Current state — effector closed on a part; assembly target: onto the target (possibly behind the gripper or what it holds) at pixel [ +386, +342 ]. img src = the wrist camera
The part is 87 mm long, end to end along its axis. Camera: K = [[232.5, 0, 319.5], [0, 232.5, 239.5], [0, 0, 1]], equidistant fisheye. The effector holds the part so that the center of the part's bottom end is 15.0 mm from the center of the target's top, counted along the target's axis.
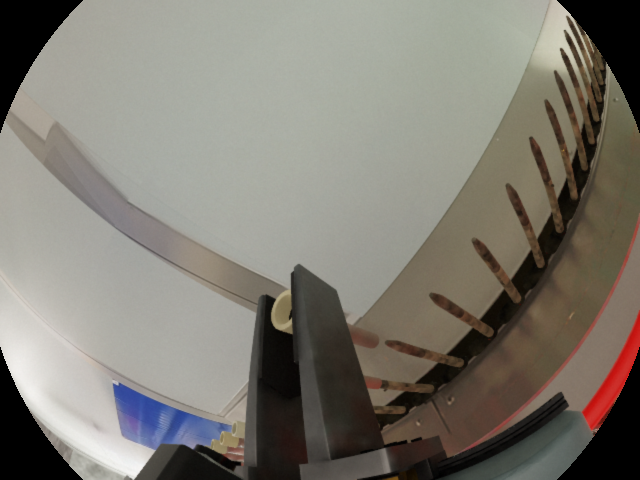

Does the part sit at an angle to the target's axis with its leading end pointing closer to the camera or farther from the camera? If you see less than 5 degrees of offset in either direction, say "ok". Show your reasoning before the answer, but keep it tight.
Leading end at [372, 340]
50 mm back along its center line: [330, 326]
If it were straight, that would be at [318, 321]
The difference has a component of 11.2 px closer to the camera
At about 0.84 px/mm, that's 11.2 / 0.84 = 13.3 mm
Its back end leans asin(13.3 / 50) = 15° that way, so its leading end points farther from the camera
Answer: Farther
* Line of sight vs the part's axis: 31 degrees
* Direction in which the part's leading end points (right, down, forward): [0.66, 0.48, 0.58]
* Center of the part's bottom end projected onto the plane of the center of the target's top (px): [385, 344]
